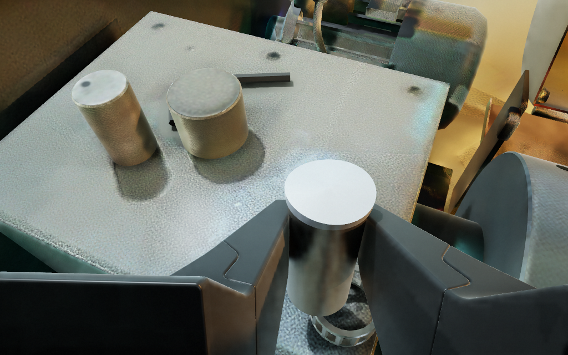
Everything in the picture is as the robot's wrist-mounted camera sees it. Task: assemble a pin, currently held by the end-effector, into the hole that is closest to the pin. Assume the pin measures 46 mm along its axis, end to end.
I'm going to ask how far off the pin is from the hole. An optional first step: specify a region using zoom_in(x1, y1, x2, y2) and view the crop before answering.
zoom_in(250, 125, 480, 355)
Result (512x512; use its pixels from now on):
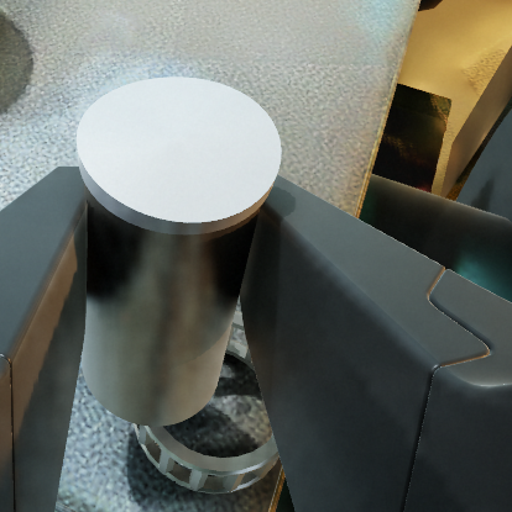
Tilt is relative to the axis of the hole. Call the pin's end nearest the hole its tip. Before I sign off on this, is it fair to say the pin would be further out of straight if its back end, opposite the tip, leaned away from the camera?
Yes
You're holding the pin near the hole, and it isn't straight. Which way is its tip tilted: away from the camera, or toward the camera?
toward
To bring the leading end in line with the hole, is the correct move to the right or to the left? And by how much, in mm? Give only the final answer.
right, 10.1 mm
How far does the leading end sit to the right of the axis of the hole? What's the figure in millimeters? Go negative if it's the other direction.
-10.1
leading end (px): (150, 362)
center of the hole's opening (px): (217, 384)
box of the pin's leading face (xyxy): [81, 304, 219, 428]
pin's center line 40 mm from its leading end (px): (173, 176)
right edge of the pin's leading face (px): (218, 380)
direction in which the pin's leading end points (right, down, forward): [0.00, 0.72, 0.69]
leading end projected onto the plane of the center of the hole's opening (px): (148, 373)
